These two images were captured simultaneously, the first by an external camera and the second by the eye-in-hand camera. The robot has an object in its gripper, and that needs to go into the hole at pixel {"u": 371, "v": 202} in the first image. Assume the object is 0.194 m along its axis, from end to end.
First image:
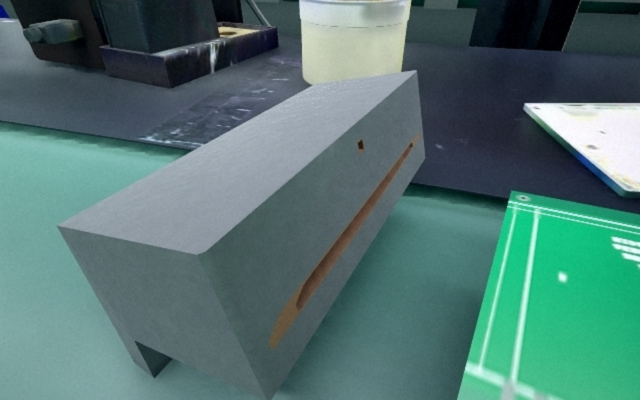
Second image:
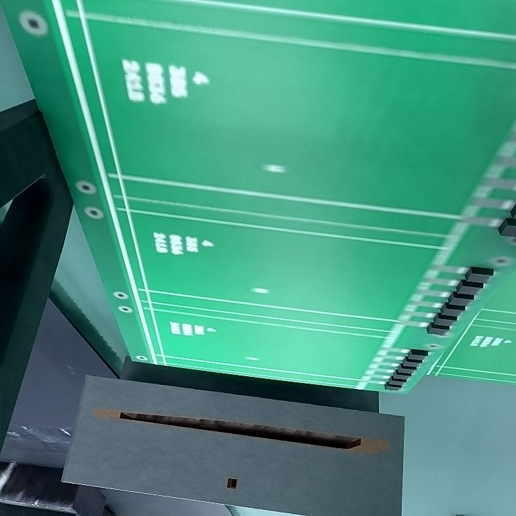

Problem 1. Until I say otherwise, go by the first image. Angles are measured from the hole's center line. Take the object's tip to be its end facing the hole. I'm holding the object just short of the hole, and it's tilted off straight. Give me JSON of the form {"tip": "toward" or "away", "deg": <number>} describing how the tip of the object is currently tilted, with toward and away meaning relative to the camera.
{"tip": "toward", "deg": 5.1}

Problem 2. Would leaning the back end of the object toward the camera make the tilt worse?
No

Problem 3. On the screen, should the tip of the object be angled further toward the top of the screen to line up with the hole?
No

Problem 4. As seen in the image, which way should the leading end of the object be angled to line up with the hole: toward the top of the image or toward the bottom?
bottom

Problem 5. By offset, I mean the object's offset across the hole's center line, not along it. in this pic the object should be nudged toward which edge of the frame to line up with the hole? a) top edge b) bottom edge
a

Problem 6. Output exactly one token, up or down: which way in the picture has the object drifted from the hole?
down
